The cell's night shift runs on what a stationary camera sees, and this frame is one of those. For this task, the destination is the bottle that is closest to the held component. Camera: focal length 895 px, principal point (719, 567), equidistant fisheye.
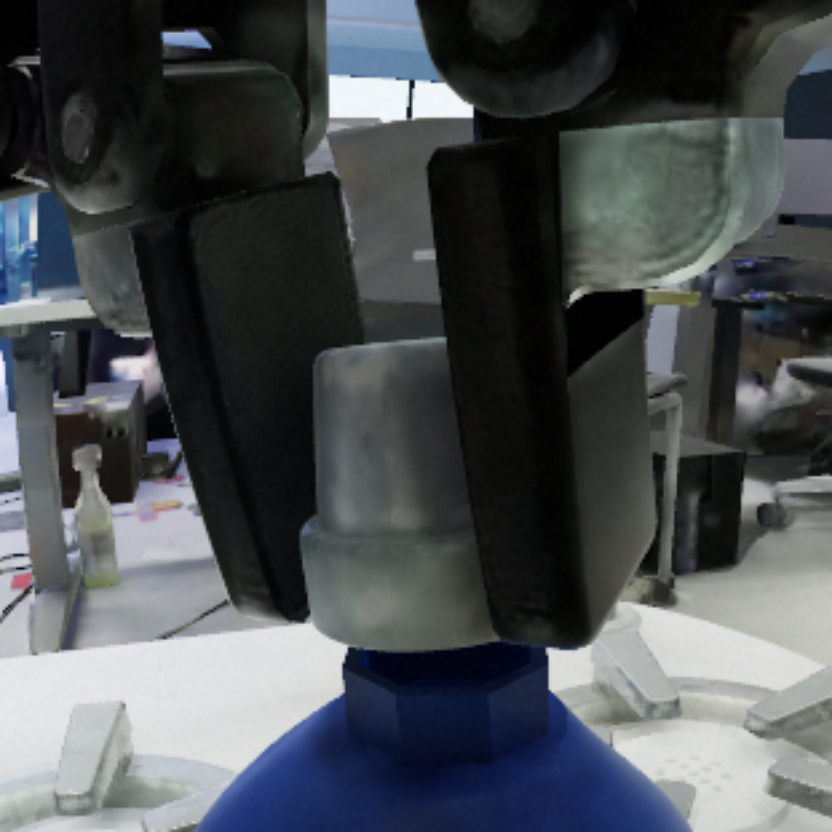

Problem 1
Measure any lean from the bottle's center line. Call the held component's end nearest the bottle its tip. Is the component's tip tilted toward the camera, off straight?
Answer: Yes.
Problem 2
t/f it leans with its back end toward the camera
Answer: false
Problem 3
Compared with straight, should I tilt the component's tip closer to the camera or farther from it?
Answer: Farther from the camera.
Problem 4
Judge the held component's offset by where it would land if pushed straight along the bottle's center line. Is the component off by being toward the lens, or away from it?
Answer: Away from the lens, 1.7 mm.
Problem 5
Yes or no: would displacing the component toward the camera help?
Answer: Yes
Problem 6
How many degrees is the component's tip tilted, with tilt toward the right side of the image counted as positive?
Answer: 5°
